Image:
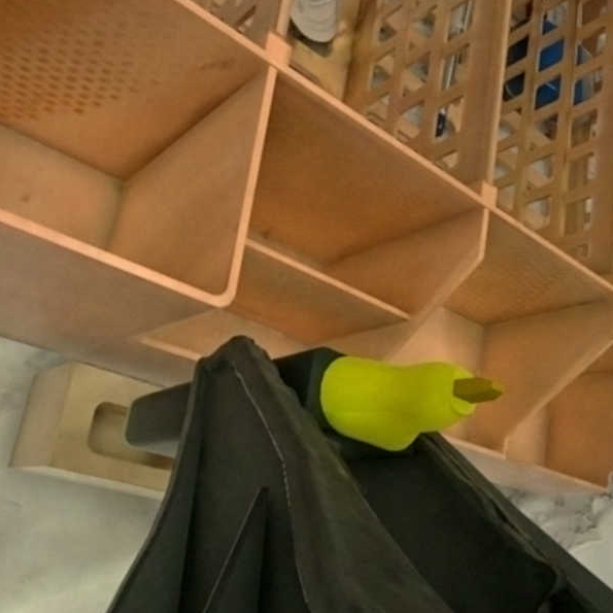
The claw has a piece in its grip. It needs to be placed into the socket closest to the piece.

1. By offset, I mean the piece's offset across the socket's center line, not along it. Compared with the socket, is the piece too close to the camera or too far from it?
Too close
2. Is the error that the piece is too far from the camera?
No
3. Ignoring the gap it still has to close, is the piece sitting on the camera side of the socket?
Yes
